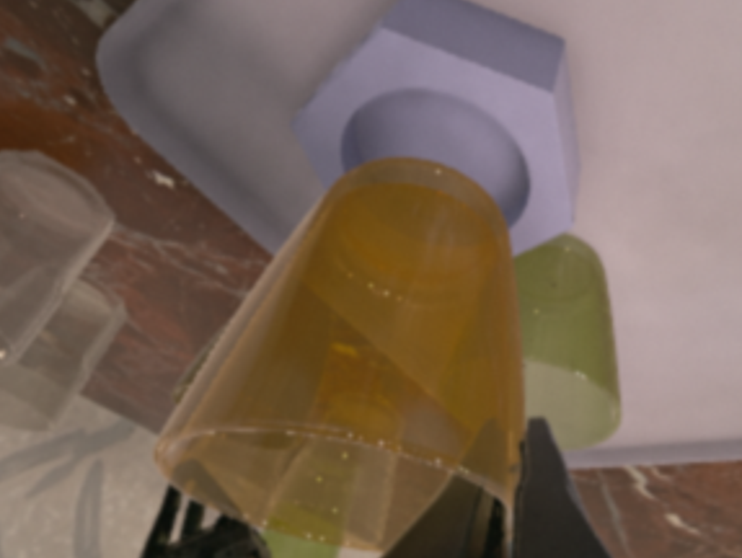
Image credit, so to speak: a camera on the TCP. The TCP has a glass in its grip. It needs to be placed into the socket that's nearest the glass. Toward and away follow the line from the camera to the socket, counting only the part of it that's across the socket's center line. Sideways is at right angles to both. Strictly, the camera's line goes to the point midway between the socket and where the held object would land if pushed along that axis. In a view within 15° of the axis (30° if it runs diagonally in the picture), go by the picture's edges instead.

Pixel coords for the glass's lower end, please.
[418, 225]

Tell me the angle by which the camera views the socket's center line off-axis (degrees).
41

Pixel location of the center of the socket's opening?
[433, 177]

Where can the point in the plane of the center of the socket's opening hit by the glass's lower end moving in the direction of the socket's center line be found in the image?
[433, 190]

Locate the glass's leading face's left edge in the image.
[332, 195]

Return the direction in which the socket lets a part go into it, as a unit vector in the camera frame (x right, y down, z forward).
[0.20, -0.72, 0.66]

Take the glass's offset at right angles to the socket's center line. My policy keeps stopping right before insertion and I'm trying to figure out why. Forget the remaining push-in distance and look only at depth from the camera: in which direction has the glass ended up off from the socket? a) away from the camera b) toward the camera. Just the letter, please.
a

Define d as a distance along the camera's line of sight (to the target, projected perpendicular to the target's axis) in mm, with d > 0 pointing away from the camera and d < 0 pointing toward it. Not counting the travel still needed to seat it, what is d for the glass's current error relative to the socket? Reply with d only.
5.7

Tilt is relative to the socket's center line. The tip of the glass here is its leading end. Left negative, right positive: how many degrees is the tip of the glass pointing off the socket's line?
-6°

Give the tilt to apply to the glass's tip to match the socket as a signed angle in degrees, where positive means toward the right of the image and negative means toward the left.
+6°

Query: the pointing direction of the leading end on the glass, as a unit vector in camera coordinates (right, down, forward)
[0.10, -0.75, 0.65]

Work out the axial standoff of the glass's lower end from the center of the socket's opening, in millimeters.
18.9

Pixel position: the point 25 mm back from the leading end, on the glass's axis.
[403, 281]

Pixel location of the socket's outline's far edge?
[409, 237]
